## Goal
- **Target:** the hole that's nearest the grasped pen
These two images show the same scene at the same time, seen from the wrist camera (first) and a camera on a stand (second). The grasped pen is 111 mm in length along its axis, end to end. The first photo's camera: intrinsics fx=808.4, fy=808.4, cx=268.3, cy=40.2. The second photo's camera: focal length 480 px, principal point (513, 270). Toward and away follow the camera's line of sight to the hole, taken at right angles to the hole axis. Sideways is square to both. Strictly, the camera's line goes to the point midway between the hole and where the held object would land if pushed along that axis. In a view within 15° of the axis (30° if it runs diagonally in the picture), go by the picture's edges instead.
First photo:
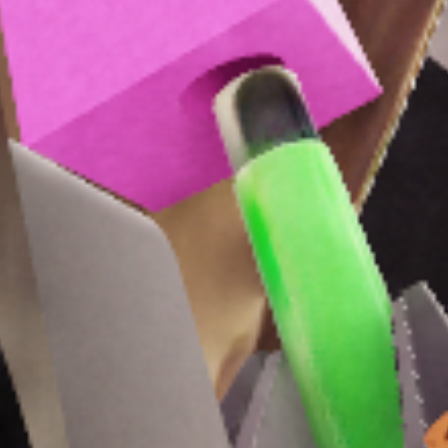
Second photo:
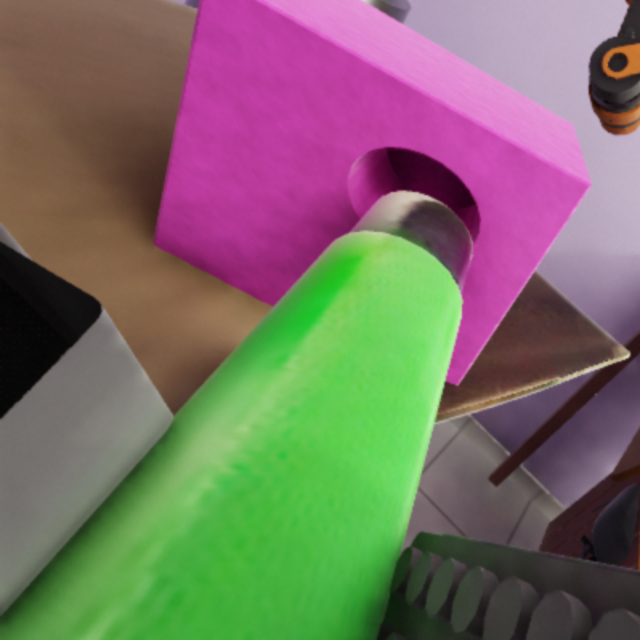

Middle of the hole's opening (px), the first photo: (232, 87)
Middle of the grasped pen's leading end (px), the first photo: (251, 86)
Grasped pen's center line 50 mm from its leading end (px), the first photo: (330, 305)
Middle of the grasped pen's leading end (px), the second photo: (425, 228)
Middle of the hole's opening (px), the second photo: (415, 206)
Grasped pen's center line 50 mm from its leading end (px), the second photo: (307, 451)
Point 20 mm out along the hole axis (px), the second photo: (384, 259)
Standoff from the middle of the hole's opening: 1 mm
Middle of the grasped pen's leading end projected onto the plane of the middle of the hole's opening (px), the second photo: (426, 227)
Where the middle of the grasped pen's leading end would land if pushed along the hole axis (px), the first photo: (251, 84)

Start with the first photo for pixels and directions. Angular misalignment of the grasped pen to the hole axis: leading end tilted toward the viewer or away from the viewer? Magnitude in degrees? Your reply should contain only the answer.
Away, 1°

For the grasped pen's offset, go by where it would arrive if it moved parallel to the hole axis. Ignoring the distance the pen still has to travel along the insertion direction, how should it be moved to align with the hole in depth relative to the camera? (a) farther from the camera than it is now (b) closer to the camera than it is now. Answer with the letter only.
b

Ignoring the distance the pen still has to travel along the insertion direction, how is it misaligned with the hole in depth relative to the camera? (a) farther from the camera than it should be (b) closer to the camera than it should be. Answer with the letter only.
a

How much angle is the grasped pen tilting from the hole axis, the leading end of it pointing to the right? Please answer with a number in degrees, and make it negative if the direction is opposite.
1

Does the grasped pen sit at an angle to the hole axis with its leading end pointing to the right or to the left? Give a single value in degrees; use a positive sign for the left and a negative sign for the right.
-1

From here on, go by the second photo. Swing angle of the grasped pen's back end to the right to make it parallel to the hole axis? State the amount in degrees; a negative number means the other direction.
1
